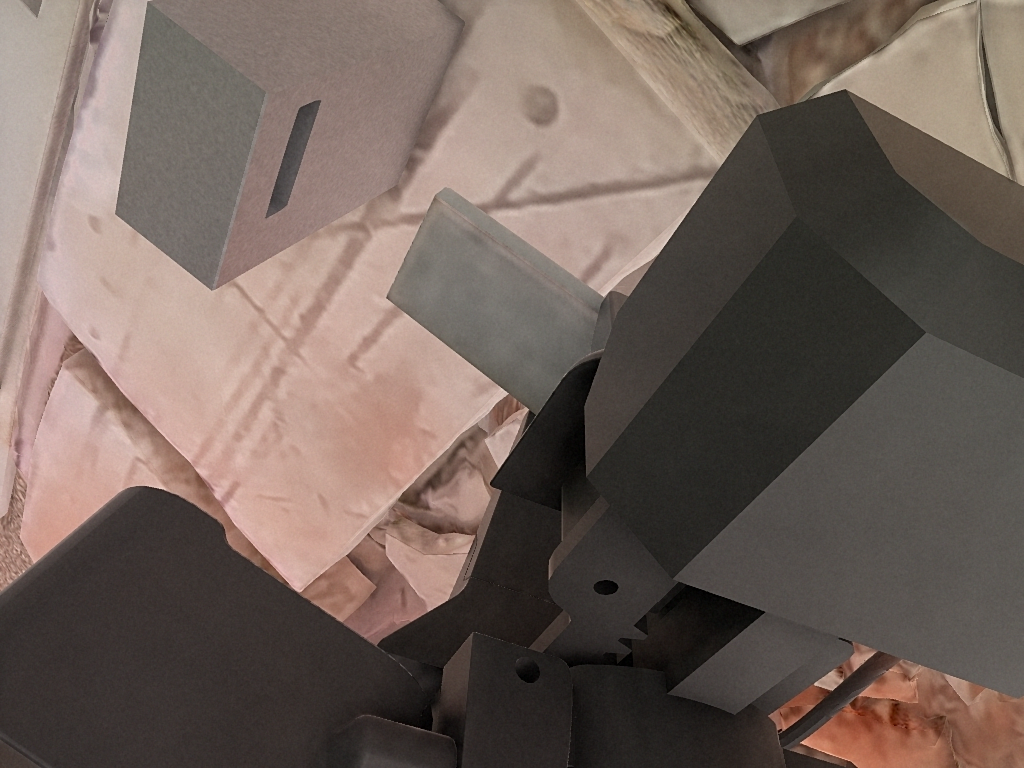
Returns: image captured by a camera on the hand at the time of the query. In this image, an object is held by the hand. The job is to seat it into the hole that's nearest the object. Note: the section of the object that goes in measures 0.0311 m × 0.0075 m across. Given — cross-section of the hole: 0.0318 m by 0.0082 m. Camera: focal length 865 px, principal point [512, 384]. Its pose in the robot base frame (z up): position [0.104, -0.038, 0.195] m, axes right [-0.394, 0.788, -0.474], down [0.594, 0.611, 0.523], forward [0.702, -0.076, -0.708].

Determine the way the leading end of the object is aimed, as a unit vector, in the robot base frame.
[0.02, -1.00, 0.01]
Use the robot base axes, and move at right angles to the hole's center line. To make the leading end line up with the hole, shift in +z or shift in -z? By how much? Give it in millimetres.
+z, 3.3 mm
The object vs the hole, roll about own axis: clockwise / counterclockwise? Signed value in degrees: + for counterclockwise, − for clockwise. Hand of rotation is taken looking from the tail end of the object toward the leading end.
-3.5
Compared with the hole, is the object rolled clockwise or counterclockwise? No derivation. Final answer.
clockwise
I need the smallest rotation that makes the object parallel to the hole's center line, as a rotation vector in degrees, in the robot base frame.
[1, 0, -1]
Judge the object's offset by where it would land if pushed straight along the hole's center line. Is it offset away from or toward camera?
Away
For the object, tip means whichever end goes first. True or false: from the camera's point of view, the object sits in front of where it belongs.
False
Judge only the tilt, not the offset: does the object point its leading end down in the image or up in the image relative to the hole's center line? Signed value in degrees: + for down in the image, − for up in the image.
+1.2
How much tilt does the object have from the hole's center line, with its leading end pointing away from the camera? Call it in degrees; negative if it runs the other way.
0.0
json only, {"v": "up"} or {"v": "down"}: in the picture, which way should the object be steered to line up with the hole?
{"v": "down"}
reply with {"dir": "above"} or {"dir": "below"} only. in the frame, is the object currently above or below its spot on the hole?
{"dir": "above"}
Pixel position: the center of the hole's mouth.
[292, 161]
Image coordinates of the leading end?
[414, 242]
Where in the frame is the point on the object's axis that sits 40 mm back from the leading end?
[556, 347]
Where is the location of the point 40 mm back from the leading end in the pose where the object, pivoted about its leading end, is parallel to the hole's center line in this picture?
[554, 350]
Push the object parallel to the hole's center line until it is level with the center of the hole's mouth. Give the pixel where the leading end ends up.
[301, 155]
